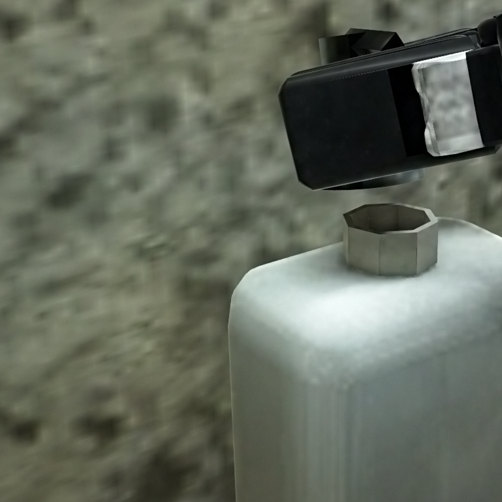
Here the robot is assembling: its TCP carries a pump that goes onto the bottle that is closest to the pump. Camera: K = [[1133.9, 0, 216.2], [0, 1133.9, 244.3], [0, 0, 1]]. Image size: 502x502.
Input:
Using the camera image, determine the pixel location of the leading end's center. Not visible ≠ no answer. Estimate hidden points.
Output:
(367, 183)

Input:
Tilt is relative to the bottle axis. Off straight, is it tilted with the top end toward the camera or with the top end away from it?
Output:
Top away

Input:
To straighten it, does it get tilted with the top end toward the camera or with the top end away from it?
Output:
Top toward

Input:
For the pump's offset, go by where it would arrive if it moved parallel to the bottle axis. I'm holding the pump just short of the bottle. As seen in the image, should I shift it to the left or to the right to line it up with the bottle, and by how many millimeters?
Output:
To the right, 4.6 mm

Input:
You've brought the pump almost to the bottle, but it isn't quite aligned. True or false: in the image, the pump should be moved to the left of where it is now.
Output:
False

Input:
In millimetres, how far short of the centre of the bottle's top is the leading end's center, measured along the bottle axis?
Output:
7.6 mm

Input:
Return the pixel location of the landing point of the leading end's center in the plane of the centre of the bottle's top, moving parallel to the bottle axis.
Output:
(367, 218)

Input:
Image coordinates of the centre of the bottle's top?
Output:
(389, 217)

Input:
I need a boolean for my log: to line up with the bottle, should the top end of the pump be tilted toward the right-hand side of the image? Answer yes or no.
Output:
yes

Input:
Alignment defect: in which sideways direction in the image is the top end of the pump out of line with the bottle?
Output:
Left

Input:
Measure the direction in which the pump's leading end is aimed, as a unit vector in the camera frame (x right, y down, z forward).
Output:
[0.14, 0.98, 0.13]

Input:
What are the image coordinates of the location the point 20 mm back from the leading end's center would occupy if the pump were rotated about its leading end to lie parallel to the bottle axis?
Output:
(367, 87)
